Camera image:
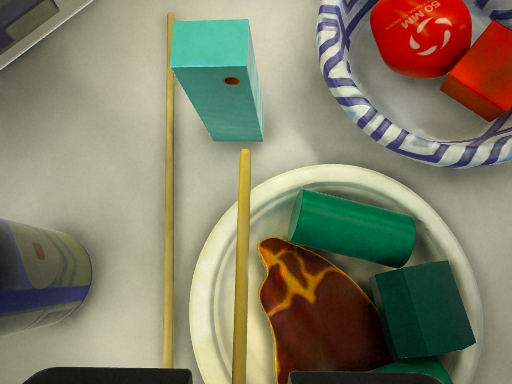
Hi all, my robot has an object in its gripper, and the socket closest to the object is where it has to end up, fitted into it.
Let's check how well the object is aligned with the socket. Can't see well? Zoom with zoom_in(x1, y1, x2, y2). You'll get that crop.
zoom_in(130, 10, 340, 220)
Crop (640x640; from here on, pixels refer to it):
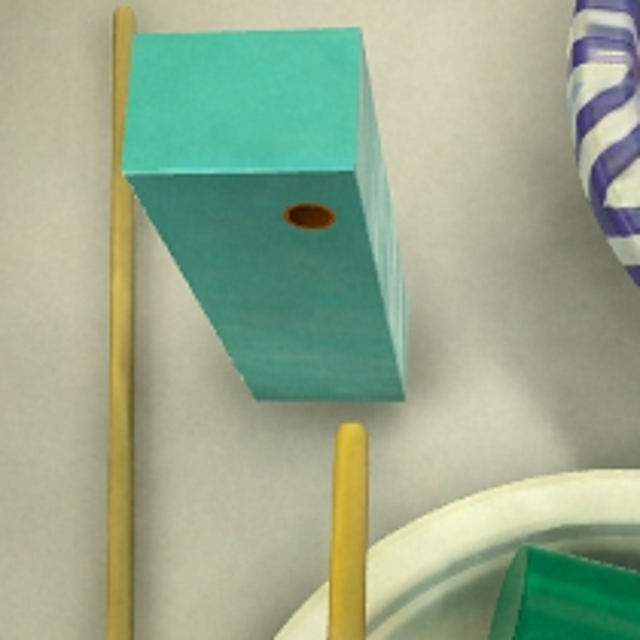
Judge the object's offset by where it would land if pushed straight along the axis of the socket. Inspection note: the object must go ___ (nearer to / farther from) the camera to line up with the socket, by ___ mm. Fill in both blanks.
Nearer to, 2 mm
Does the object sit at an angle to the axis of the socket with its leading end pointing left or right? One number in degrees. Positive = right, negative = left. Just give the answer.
-0.7
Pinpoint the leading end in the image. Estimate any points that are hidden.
[352, 426]
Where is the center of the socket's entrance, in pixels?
[309, 216]
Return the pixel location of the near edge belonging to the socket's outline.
[309, 205]
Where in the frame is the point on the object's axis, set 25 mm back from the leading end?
[346, 612]
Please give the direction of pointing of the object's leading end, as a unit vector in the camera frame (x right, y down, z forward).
[0.02, -0.97, 0.23]
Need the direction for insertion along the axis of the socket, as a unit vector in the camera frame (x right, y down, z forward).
[0.04, -0.98, 0.21]
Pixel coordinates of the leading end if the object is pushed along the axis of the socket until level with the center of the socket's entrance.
[360, 227]
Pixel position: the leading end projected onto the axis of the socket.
[298, 418]
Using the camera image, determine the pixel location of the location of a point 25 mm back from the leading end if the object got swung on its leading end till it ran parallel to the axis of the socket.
[344, 612]
